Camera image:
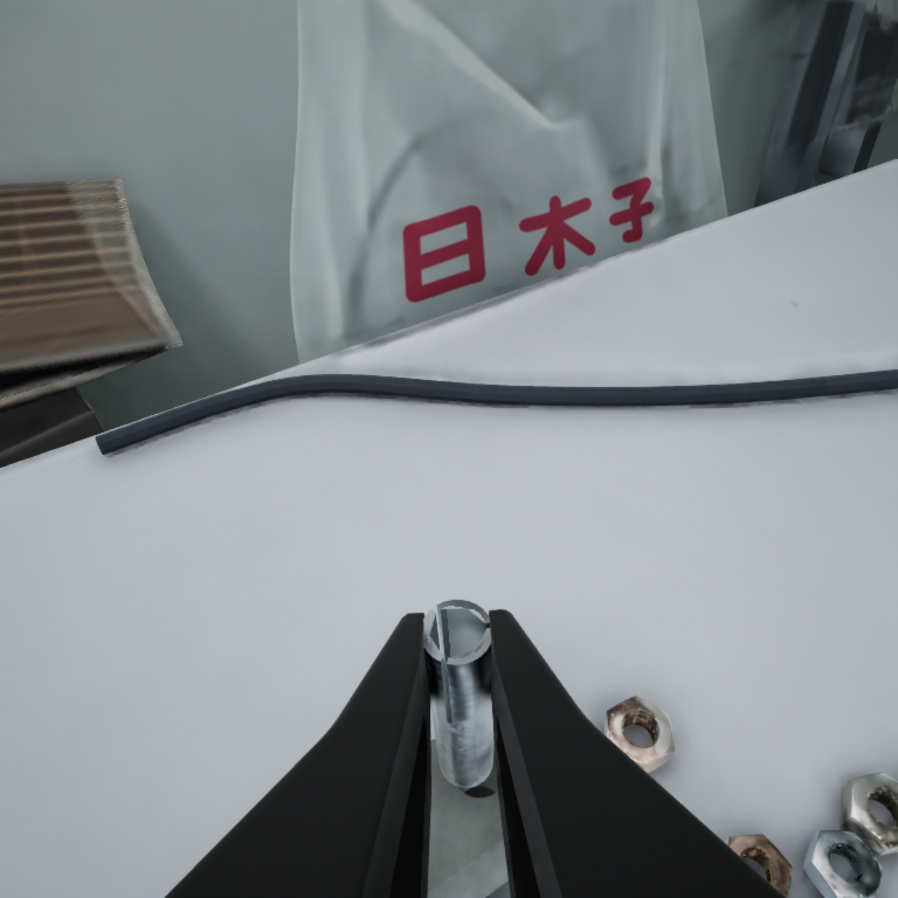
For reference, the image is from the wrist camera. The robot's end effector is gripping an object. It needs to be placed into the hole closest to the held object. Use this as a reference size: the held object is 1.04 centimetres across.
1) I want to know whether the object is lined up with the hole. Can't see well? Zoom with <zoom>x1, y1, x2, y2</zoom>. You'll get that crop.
<zoom>360, 670, 570, 880</zoom>
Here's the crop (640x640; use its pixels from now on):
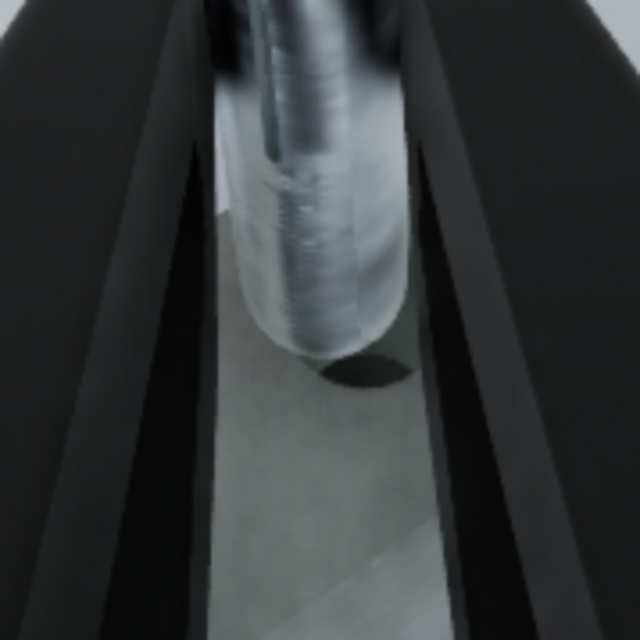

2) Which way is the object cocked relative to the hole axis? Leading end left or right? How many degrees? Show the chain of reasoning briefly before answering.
Leading end at (324, 270)
30 mm back along its center line: (307, 48)
If it were straight, that would be at (310, 48)
The difference has a component of 2.5 px left
At about 19.11 px/mm, that's 2.5 / 19.11 = 0.1 mm
Its back end leans asin(0.1 / 30) = 0° that way
=> 0 deg

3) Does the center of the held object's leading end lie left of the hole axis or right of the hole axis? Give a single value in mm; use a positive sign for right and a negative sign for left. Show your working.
Leading end at (324, 270), hole at (363, 296)
Gap along the axis ≈ 14.3 mm
Pushed straight in, it lands at (329, 353)
Its miss has a component of 36.8 px left
Scale that way ≈ 14.76 px/mm
Offset = 36.8 / 14.76 = 2.5 mm
=> -2.5

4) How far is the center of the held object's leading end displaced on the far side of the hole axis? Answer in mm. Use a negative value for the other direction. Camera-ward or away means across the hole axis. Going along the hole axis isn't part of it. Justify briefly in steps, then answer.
Leading end at (324, 270), hole at (363, 296)
Gap along the axis ≈ 14.3 mm
Pushed straight in, it lands at (329, 353)
Its miss has a component of 55.1 px towards the camera
Scale that way ≈ 15.32 px/mm
Offset = 55.1 / 15.32 = 3.6 mm
=> -3.6
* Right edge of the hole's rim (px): (450, 293)
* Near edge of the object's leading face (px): (327, 358)
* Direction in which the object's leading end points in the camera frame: [0.05, 0.71, 0.71]
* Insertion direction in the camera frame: [0.04, 0.71, 0.71]
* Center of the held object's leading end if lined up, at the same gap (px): (360, 211)
